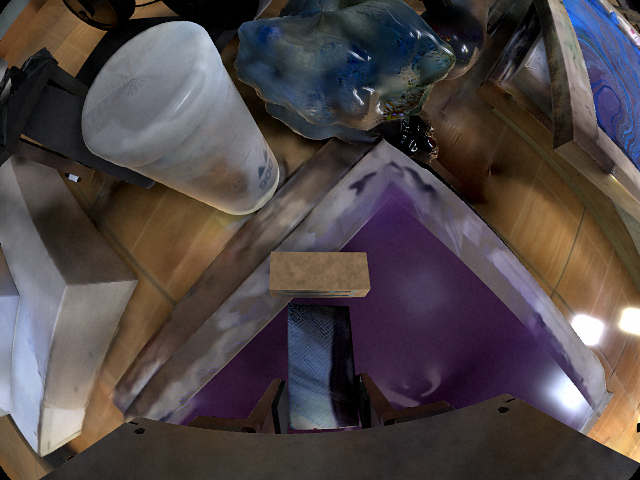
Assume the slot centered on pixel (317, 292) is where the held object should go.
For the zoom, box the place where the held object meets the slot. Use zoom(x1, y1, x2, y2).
zoom(200, 240, 400, 440)
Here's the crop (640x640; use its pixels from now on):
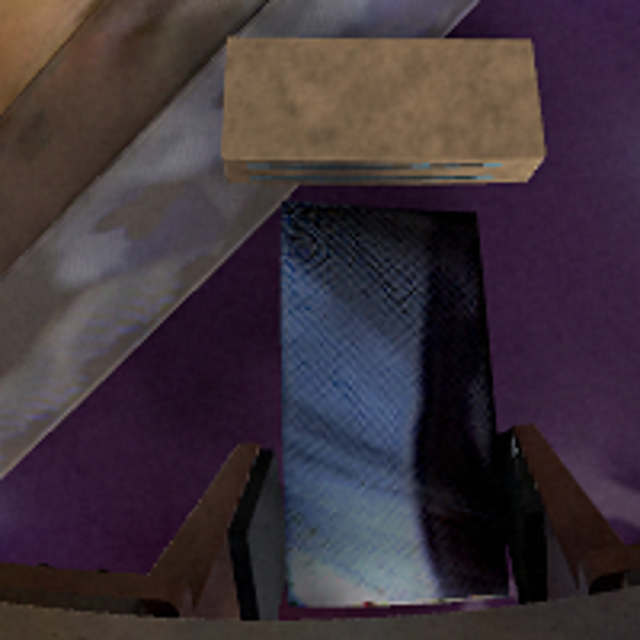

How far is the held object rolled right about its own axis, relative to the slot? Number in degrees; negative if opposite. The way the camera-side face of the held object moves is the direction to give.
4.0

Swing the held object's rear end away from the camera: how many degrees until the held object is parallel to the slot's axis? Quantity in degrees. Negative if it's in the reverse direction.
13.8

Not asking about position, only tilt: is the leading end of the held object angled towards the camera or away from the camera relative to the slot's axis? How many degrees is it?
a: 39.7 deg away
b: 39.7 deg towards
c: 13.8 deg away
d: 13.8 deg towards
c

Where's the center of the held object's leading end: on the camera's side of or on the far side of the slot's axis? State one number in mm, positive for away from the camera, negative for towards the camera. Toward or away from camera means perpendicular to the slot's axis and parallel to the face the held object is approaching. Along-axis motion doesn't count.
17

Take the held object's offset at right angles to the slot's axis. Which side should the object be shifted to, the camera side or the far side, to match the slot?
The camera side, 17 mm.

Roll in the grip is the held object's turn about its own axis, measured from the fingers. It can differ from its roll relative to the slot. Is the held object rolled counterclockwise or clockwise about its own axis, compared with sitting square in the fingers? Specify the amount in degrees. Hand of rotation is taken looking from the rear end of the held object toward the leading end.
clockwise, 11.4 deg

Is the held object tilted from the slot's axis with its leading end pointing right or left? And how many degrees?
left, 0.7 deg

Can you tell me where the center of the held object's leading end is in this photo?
[379, 205]

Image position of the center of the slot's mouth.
[376, 166]

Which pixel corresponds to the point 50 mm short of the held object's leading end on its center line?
[391, 421]

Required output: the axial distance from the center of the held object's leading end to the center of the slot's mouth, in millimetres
3 mm

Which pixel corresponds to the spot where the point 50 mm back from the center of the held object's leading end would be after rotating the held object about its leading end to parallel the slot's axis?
[388, 430]

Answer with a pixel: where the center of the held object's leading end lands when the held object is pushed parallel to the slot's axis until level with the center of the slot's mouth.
[379, 191]

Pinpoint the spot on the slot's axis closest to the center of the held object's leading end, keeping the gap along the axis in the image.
[376, 181]
